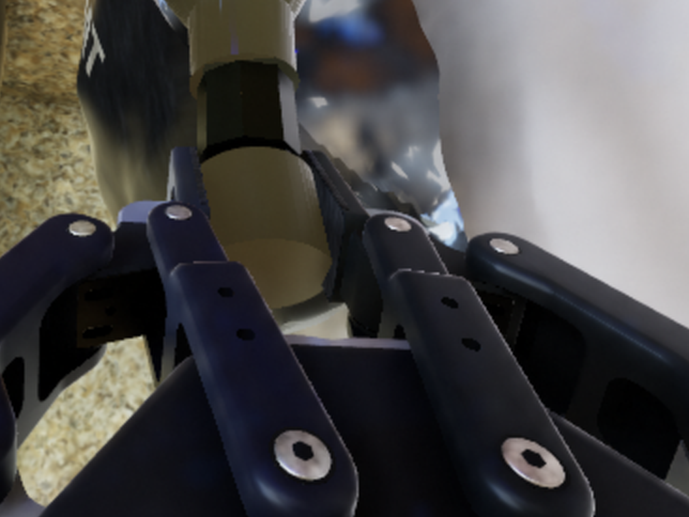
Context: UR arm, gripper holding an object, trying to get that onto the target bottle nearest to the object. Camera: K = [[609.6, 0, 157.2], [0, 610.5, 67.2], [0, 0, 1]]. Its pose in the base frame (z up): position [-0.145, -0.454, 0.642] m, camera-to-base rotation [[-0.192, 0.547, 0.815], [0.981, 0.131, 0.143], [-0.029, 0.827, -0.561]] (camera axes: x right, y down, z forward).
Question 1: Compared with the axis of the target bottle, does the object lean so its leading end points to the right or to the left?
left
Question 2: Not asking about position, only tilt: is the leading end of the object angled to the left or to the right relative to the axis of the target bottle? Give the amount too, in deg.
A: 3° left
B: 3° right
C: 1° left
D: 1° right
A
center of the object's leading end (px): (250, 185)
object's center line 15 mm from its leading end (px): (257, 236)
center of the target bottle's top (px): (248, 160)
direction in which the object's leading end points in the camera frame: [0.00, -0.68, 0.73]
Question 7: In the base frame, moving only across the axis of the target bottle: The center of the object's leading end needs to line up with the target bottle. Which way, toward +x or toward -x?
-x
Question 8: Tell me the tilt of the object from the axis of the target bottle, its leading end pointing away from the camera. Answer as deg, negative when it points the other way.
13
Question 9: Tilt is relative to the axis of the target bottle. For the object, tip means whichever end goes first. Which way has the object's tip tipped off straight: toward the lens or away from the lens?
Away from the lens, by 13°.
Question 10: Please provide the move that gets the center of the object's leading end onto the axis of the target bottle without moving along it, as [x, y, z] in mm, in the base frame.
[-3.8, -1.4, 0.0]
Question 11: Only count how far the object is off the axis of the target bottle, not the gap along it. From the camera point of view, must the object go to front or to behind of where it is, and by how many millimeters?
To front, 4.0 mm
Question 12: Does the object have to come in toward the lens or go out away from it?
in
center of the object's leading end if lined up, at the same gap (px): (249, 178)
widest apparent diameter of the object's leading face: 125 px
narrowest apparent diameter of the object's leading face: 74 px
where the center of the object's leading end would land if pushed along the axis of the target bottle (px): (249, 166)
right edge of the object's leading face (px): (313, 180)
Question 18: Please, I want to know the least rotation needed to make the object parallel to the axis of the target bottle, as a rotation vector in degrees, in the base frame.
[-1, 13, 0]
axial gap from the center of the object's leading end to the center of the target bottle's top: 5.2 mm
